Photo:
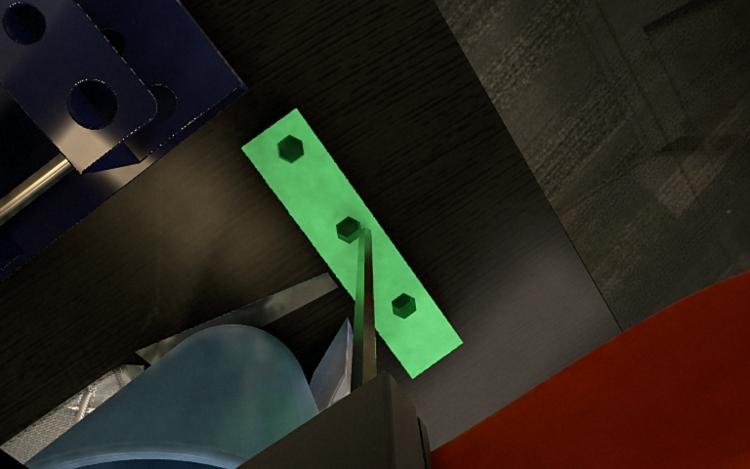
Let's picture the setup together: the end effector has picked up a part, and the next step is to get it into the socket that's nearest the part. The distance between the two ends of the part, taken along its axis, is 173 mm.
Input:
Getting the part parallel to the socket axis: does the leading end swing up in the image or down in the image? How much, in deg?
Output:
down, 1°
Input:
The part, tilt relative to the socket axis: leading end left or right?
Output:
right
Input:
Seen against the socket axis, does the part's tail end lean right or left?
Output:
left
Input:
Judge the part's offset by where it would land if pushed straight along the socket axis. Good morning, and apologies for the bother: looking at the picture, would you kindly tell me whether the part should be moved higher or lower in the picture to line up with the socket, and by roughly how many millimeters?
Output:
Higher, by 1.2 mm
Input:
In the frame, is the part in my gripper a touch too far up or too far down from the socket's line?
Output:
down
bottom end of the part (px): (365, 233)
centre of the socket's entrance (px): (349, 230)
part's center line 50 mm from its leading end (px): (372, 269)
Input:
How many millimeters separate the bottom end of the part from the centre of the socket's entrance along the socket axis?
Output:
Hard to tell when looking along the axis: probably 0 to 10 mm. A look from the side would help.
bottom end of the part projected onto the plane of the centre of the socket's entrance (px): (365, 233)
